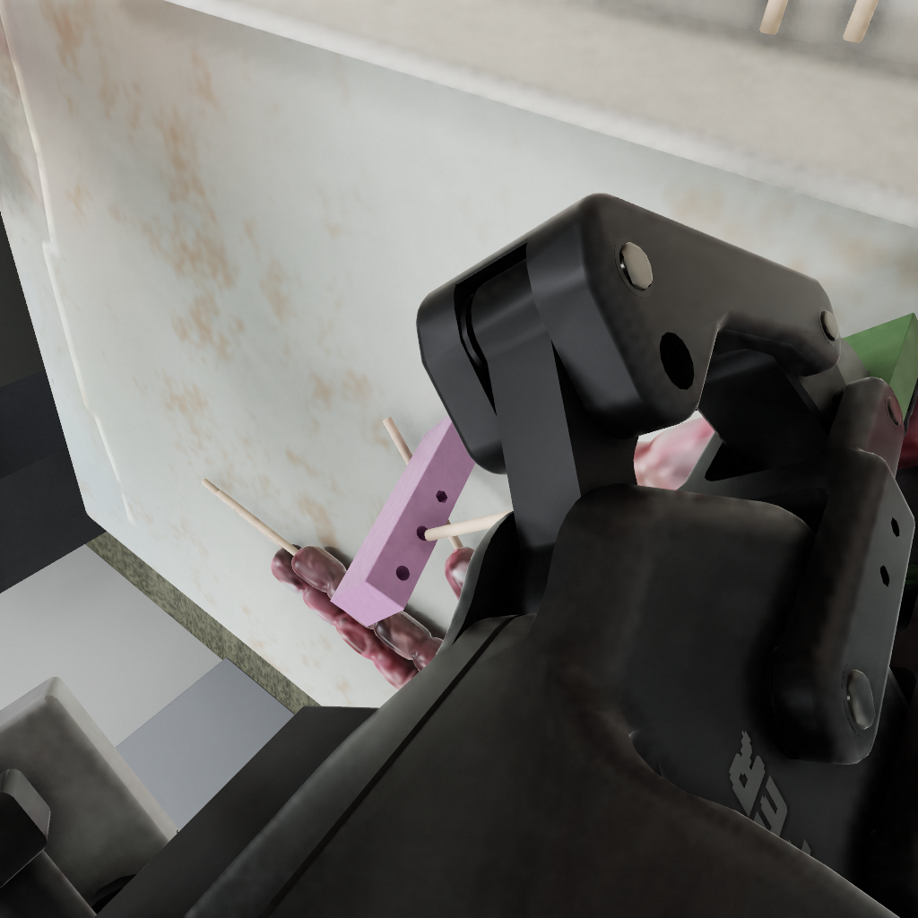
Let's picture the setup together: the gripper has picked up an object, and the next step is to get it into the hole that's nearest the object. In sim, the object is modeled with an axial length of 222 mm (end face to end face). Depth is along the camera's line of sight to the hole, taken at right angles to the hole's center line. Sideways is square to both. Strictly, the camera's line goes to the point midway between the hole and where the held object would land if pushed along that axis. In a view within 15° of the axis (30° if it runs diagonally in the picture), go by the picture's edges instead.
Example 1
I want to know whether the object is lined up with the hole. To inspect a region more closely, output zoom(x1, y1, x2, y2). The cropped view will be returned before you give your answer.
zoom(400, 470, 500, 570)
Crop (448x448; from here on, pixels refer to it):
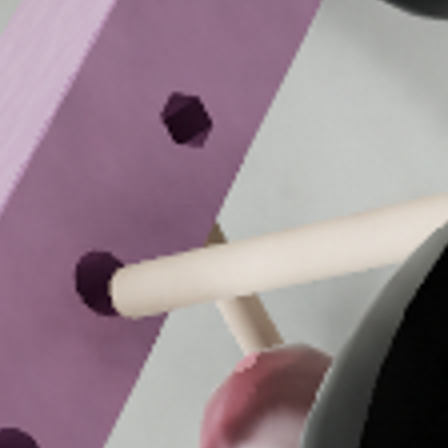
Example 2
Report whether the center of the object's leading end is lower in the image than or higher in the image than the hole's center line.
lower
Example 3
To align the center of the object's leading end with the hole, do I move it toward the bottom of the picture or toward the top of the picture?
up
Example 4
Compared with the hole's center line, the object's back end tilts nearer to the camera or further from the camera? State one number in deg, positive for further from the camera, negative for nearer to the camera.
1.7
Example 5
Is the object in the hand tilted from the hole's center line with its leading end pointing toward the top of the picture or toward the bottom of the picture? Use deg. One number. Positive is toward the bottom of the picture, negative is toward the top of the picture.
-10.1
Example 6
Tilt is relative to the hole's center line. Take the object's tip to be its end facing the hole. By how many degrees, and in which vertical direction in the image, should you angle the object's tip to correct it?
10.1° down
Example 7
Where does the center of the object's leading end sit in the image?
(126, 293)
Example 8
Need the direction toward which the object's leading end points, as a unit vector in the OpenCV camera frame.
[-0.65, 0.23, 0.73]
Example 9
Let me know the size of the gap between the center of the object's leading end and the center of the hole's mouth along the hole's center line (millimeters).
3 mm
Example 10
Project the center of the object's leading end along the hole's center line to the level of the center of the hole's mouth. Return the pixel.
(109, 303)
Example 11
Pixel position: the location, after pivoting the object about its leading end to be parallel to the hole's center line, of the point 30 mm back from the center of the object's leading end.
(338, 169)
